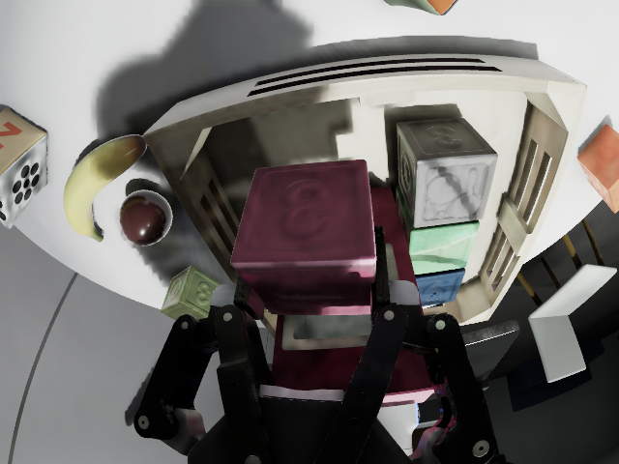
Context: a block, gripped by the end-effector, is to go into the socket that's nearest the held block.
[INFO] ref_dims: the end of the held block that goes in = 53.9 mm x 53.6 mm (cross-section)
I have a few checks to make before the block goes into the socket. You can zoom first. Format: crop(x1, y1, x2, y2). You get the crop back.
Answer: crop(220, 150, 450, 380)
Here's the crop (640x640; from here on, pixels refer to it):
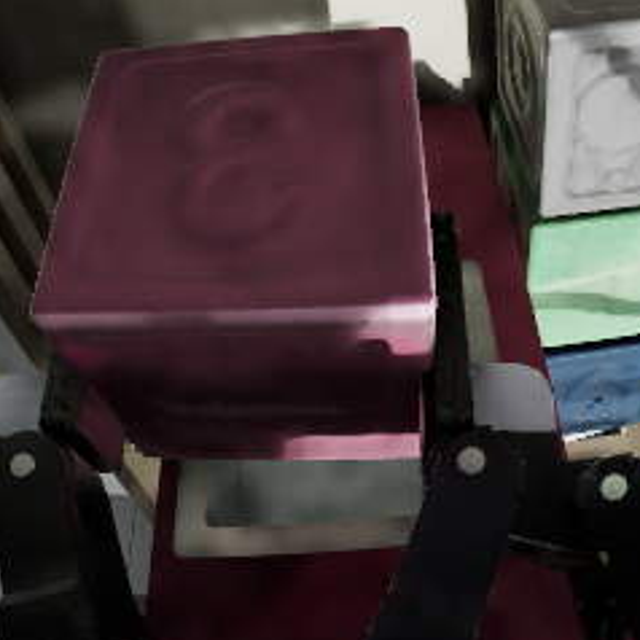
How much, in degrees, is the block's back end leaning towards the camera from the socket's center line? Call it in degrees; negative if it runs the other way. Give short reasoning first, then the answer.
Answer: Leading end at (286, 336)
50 mm back along its center line: (242, 173)
If it were straight, that would be at (233, 144)
The difference has a component of 28.5 px closer to the camera
At about 4.15 px/mm, that's 28.5 / 4.15 = 6.9 mm
Its back end leans asin(6.9 / 50) = 8° that way, so its leading end points farther from the camera
Final answer: +8
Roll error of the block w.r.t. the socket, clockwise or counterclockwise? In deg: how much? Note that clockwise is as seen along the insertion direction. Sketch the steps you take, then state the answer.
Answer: Across its leading end, its midline runs from (158, 338) to (419, 331)
Matched to the socket, that would run from (158, 345) to (419, 324)
So it's rolled about 3° clockwise
Final answer: clockwise, 3°
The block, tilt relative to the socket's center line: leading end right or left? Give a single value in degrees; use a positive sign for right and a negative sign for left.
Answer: -1
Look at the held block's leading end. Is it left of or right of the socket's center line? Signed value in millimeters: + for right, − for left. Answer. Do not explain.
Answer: -8.2
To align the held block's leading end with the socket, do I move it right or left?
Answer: right
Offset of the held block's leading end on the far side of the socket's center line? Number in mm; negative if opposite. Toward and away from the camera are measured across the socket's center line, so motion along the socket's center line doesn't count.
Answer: +7.1
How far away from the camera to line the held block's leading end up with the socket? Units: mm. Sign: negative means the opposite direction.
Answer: -7.1
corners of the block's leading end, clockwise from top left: (174, 234), (413, 223), (425, 459), (142, 460)
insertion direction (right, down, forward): [0.20, 0.69, 0.70]
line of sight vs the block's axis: 30°
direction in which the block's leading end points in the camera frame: [0.17, 0.59, 0.79]
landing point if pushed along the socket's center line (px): (298, 379)
